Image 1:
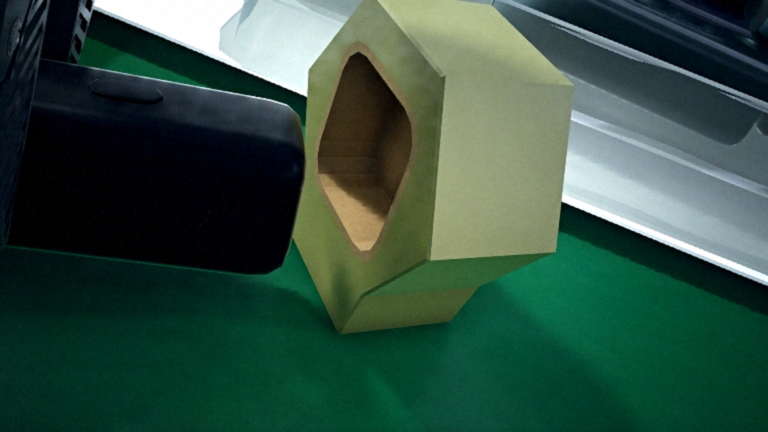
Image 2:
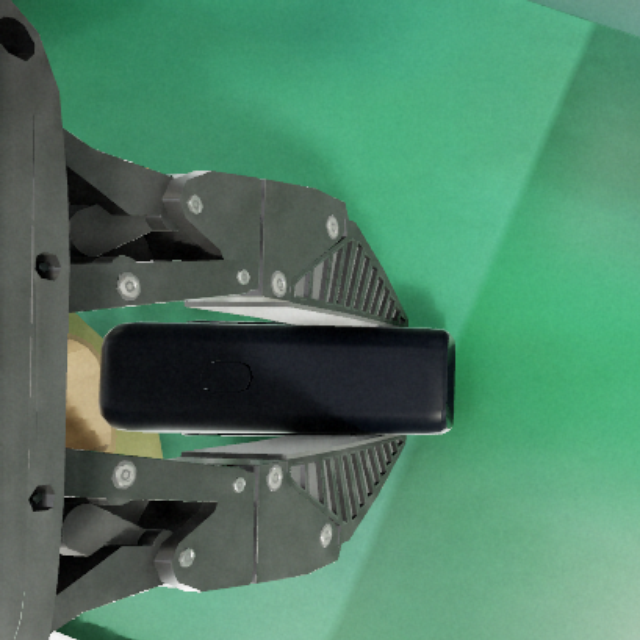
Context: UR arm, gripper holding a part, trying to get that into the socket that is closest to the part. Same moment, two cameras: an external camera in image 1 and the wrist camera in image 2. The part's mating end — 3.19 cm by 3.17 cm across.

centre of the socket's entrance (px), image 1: [359, 151]
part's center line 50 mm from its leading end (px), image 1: [47, 153]
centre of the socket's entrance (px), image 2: [58, 391]
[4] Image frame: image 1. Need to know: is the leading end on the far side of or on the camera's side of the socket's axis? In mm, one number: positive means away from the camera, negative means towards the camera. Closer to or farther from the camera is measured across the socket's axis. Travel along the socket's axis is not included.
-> 4.4
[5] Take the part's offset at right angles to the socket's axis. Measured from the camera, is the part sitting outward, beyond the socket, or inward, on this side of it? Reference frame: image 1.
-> Outward
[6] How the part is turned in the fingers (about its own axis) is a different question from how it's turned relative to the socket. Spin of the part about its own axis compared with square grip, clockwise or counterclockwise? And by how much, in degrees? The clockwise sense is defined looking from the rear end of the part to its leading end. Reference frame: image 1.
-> clockwise, 3°
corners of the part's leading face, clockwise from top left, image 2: [97, 324], [162, 336], [157, 423], [91, 425]
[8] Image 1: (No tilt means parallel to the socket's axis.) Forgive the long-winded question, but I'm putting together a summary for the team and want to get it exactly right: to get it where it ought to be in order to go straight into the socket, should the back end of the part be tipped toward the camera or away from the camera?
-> Toward
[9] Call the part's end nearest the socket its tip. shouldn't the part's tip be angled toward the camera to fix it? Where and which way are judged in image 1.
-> no
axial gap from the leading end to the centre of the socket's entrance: 13.5 mm
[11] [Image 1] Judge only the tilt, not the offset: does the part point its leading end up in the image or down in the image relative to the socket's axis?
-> down
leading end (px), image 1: [294, 191]
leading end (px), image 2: [129, 377]
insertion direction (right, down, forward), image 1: [0.87, -0.03, 0.50]
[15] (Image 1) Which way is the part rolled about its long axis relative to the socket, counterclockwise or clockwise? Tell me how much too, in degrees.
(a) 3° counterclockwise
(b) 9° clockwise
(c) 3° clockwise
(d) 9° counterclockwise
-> d
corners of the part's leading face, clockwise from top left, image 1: [304, 106], [312, 163], [284, 281], [280, 213]
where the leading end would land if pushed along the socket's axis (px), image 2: [84, 390]
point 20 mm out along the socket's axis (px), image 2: [129, 370]
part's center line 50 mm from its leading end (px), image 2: [301, 380]
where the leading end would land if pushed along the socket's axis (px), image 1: [350, 190]
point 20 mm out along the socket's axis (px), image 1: [274, 150]
